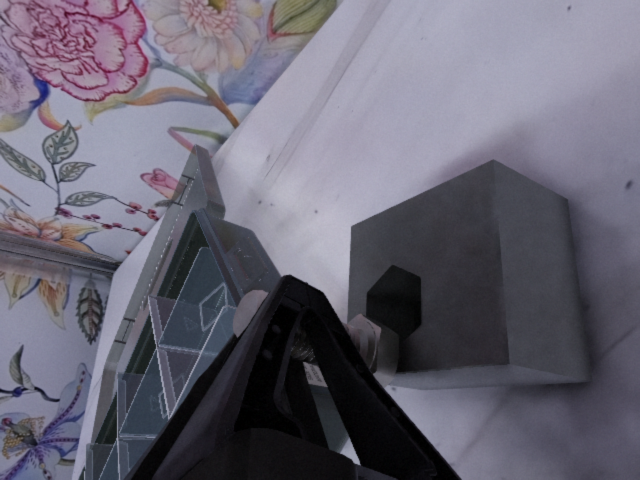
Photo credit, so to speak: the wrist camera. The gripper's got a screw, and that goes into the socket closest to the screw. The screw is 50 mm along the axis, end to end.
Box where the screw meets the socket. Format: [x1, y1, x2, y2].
[170, 130, 520, 480]
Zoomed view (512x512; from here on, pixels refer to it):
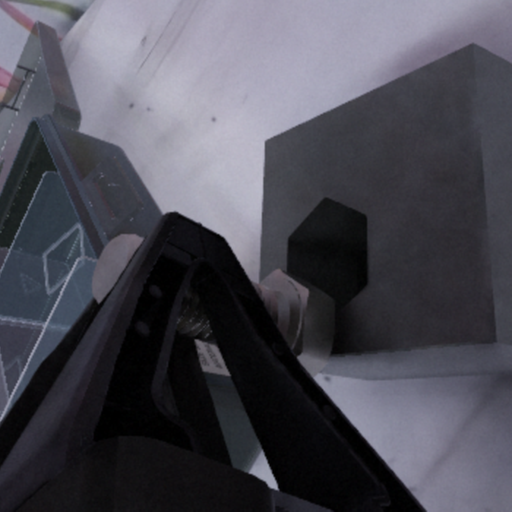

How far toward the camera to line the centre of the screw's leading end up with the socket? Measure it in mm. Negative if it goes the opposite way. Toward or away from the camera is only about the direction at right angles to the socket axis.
1

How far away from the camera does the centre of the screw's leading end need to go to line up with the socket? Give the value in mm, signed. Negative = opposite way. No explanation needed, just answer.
-1

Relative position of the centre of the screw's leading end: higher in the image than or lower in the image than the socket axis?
Lower

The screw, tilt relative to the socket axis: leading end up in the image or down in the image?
Down

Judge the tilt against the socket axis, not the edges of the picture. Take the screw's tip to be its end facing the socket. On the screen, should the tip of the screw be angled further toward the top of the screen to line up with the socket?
Yes

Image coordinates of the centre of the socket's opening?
[324, 259]

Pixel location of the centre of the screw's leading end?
[299, 336]

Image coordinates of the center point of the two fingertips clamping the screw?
[168, 263]

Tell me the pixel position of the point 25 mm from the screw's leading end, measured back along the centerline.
[212, 305]

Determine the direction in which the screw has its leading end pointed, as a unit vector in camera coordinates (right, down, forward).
[0.78, 0.38, 0.49]

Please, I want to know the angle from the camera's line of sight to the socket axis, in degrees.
49

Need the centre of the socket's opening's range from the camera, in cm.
17.2 cm

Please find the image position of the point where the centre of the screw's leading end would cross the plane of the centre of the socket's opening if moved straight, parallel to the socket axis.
[307, 338]

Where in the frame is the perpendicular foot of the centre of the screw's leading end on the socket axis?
[316, 257]

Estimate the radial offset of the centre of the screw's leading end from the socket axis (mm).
18
